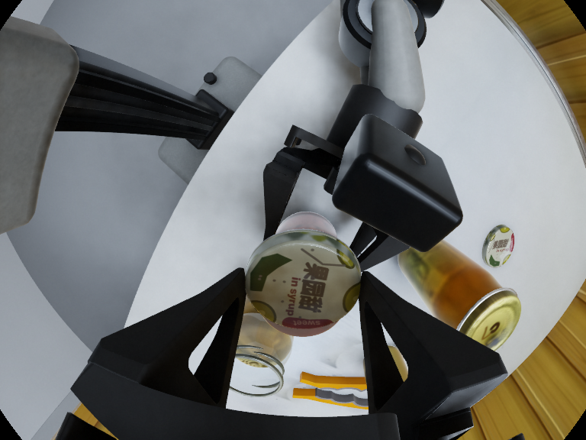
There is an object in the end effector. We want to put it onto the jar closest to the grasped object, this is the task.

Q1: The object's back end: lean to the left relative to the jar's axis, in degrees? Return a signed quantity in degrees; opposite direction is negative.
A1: -1
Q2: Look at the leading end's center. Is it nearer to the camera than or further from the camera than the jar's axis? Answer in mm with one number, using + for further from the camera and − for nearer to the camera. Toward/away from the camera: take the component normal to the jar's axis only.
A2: -23.2
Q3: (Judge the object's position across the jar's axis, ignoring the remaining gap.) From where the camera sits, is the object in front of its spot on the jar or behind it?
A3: in front
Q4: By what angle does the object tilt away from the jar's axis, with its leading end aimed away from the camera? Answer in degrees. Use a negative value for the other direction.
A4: -9
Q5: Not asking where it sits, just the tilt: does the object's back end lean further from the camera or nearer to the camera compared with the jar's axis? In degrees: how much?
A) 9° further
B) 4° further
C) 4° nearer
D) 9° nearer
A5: A
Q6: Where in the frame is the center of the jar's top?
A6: (301, 307)
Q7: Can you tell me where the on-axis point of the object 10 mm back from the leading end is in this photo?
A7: (302, 292)
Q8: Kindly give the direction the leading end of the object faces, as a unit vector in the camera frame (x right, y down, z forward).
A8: [0.06, -0.40, 0.91]
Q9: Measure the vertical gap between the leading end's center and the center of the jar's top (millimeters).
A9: 8.4 mm
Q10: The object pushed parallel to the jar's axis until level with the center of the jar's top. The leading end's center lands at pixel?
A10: (303, 272)
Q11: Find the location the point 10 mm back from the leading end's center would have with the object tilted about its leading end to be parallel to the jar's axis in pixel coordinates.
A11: (302, 290)
